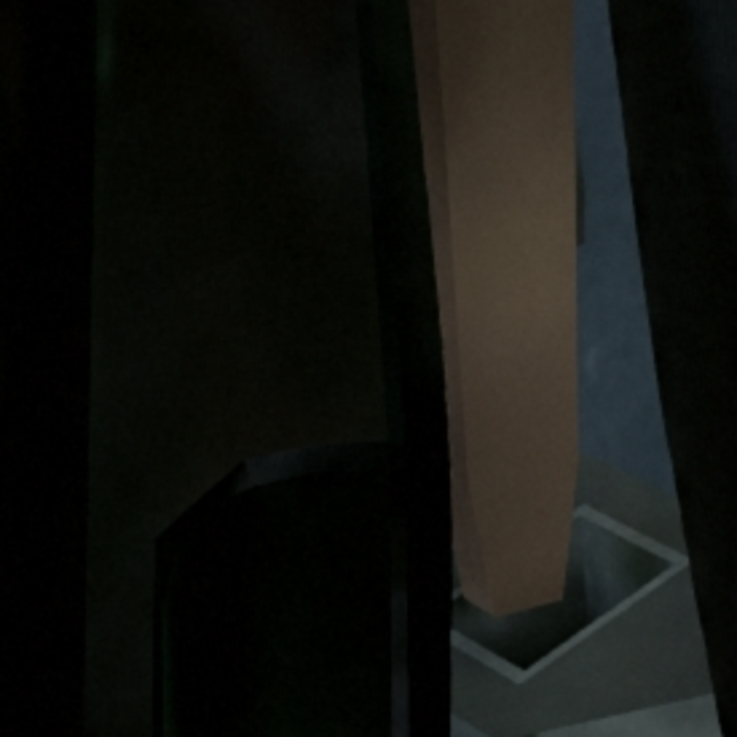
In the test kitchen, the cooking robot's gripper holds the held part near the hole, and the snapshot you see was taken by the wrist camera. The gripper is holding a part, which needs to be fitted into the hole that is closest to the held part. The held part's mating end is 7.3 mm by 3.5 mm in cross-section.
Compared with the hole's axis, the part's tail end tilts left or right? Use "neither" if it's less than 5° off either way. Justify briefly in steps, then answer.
Leading end at [513, 598]
20 mm back along its center line: [492, 109]
If it were straight, that would be at [477, 153]
The difference has a component of 18.3 px right
At about 25.47 px/mm, that's 18.3 / 25.47 = 0.7 mm
Its tail end leans asin(0.7 / 20) = 2° that way, so its leading end points left
Answer: neither
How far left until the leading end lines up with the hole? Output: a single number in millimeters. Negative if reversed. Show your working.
Leading end at [513, 598], hole at [553, 590]
Gap along the axis ≈ 1.3 mm
Pushed straight in, it lands at [515, 626]
Its miss has a component of 40.9 px left
Scale that way ≈ 24.4 px/mm
Offset = 40.9 / 24.4 = 1.7 mm
Answer: -1.7
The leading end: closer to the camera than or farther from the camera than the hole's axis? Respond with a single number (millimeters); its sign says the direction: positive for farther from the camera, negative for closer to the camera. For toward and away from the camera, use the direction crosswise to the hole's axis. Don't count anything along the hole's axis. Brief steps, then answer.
Leading end at [513, 598], hole at [553, 590]
Gap along the axis ≈ 1.3 mm
Pushed straight in, it lands at [515, 626]
Its miss has a component of 34.0 px closer to the camera
Scale that way ≈ 15.27 px/mm
Offset = 34.0 / 15.27 = 2.2 mm
Answer: -2.2
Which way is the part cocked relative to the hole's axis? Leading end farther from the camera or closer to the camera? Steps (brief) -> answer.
If it were straight, the part would be seen about 54° from end-on
It's seen about 68° from end-on
Its tail end leans 68 - 54 = 14° farther from the camera, so its leading end points closer to the camera
Answer: closer
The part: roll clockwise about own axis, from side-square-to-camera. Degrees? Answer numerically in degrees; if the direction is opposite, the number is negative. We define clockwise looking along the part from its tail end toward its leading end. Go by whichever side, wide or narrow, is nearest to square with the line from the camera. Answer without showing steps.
-31
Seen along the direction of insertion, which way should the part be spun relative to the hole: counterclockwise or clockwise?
It should be spun counterclockwise.
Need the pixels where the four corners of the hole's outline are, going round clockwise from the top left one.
[429, 615], [580, 515], [674, 564], [524, 671]
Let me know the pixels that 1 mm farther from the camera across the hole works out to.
15.0
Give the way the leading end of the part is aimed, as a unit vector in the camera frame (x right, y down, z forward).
[0.04, 1.00, 0.04]
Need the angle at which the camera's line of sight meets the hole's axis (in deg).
54°
